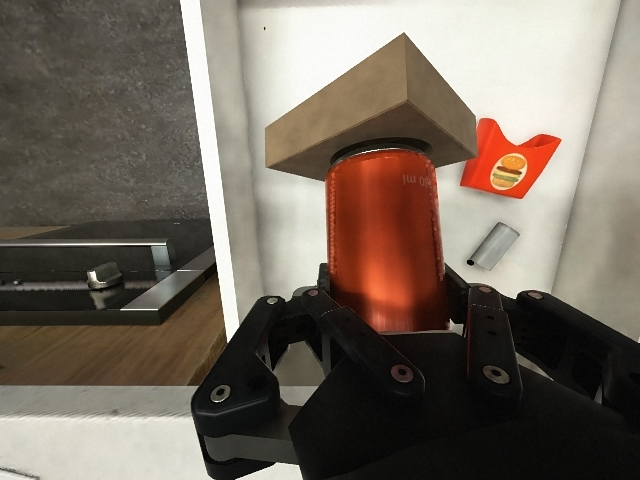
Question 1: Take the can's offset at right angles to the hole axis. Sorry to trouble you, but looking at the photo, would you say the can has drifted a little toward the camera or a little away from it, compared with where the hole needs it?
toward
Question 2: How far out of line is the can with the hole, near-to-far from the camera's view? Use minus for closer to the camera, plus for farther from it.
-12.1 mm
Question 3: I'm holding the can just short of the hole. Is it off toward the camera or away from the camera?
It's off toward the camera.
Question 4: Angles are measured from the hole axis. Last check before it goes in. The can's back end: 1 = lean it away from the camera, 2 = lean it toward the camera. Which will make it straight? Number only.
1
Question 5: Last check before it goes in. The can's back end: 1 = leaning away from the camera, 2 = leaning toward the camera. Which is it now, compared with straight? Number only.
2
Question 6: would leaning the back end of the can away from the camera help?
yes
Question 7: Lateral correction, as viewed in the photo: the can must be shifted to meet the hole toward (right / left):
Right
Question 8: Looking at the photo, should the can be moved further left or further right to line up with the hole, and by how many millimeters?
Further right, 1.8 mm
